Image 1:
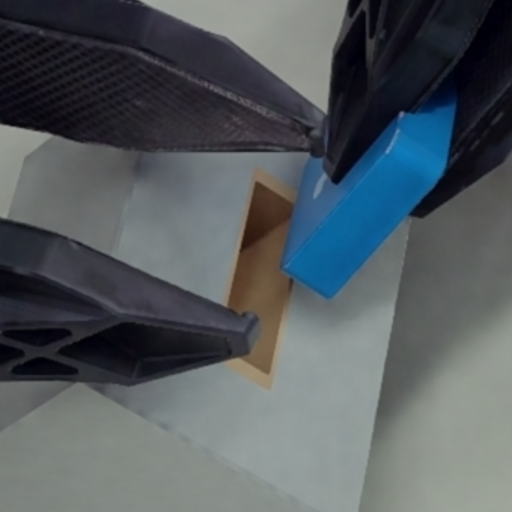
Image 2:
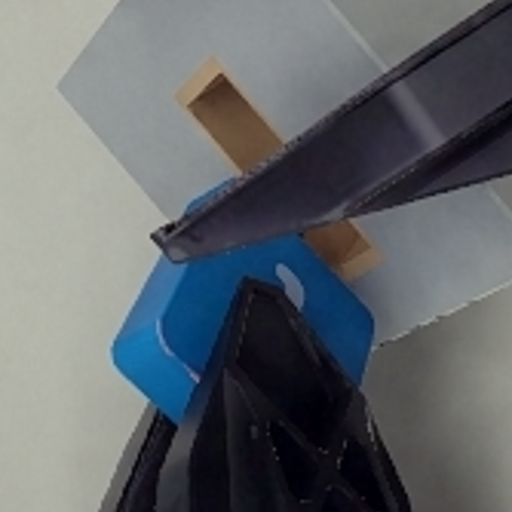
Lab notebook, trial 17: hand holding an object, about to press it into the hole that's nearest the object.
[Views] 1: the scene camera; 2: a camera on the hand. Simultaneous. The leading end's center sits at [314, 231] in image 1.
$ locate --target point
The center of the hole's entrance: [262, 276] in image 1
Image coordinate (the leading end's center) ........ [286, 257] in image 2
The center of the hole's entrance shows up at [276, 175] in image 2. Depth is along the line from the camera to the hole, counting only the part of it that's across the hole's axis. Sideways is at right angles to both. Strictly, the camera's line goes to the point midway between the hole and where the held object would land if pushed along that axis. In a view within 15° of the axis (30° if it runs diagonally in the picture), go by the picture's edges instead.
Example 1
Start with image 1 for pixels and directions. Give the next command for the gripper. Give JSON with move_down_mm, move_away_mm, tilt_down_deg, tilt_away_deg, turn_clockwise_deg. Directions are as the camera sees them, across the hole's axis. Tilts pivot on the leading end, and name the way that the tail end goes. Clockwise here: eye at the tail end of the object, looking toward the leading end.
{"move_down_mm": 1.4, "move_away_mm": -11.5, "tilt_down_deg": 13, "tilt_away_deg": -9, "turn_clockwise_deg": -9}
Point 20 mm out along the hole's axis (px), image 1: [342, 225]
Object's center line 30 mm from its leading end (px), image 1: [423, 107]
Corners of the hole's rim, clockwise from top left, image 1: [255, 179], [304, 210], [269, 376], [218, 345]
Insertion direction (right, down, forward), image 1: [-0.63, 0.38, 0.68]
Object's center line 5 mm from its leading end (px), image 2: [277, 280]
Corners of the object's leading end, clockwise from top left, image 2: [194, 195], [237, 169], [378, 317], [330, 335]
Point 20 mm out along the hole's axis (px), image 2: [198, 246]
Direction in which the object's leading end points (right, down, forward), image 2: [0.32, -0.59, 0.74]
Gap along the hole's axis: 3.9 mm
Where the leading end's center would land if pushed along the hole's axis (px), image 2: [300, 243]
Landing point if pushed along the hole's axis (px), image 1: [299, 241]
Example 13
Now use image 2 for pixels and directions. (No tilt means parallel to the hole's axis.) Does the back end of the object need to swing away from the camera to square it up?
Yes
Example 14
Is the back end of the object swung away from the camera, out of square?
No
